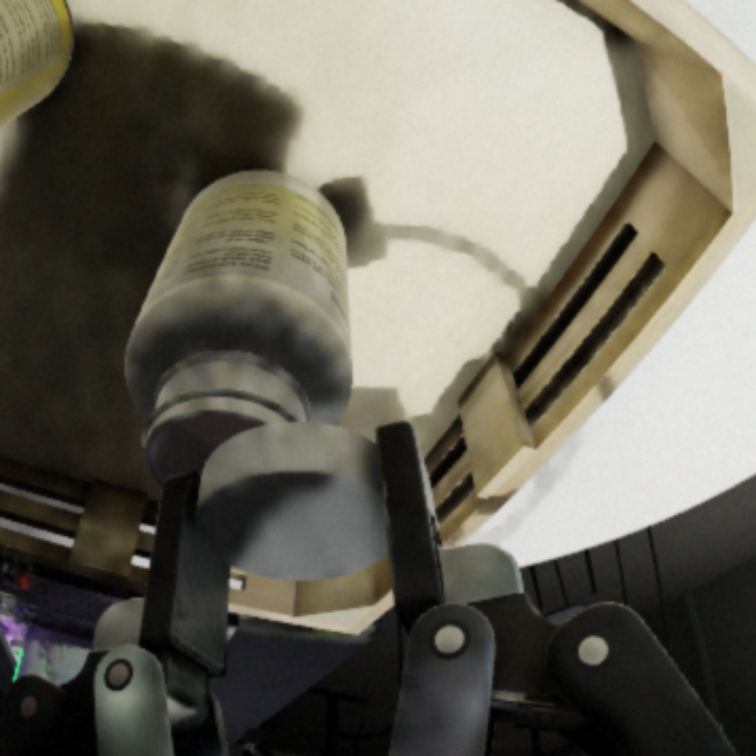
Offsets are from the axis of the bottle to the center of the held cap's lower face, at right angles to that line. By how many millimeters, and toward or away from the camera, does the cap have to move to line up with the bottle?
3.4 mm away from the camera.
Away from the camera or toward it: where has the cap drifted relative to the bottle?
Toward it
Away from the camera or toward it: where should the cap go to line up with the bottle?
Away from it
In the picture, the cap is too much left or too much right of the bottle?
Too much right
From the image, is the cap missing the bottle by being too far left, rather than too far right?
No
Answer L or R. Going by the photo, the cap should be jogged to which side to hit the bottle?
L
